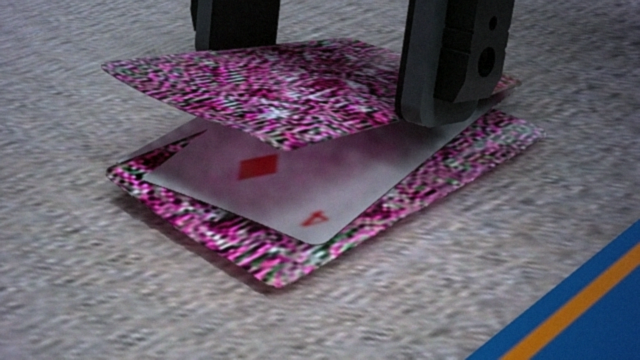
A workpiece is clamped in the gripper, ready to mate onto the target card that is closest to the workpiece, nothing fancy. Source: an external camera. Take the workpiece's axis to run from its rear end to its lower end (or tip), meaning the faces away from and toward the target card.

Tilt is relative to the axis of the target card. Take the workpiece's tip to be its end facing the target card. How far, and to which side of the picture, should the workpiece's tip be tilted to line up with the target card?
8.4° to the right
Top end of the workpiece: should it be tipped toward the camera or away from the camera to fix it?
toward
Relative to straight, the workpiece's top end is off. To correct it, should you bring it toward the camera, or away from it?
toward
